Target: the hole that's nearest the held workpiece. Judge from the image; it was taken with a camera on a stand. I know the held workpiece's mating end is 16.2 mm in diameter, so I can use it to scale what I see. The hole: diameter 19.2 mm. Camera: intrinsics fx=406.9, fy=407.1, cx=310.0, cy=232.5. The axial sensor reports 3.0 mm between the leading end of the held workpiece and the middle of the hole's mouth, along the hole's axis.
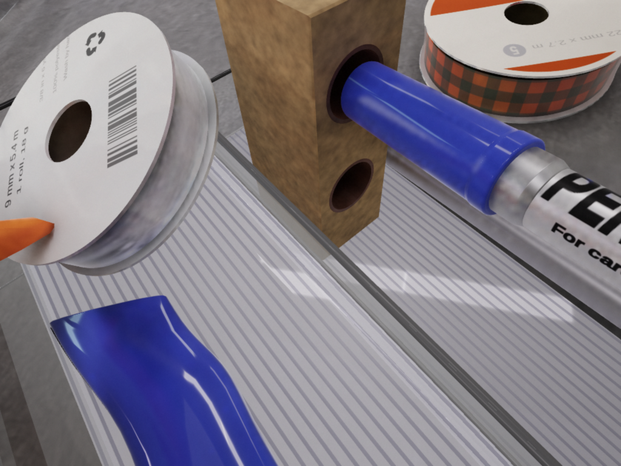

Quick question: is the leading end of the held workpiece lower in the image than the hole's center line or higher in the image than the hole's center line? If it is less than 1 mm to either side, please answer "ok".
ok
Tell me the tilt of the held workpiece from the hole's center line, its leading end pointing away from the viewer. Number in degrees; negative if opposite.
9
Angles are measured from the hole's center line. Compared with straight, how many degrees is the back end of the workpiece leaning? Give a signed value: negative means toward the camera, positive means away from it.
-9°
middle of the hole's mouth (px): (355, 86)
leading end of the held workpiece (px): (363, 90)
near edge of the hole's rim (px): (336, 75)
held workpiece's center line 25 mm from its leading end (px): (432, 131)
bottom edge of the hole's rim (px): (338, 118)
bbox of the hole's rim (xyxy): [329, 49, 380, 119]
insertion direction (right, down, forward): [-0.66, -0.58, 0.48]
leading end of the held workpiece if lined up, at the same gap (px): (363, 90)
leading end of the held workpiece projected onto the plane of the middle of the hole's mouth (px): (355, 86)
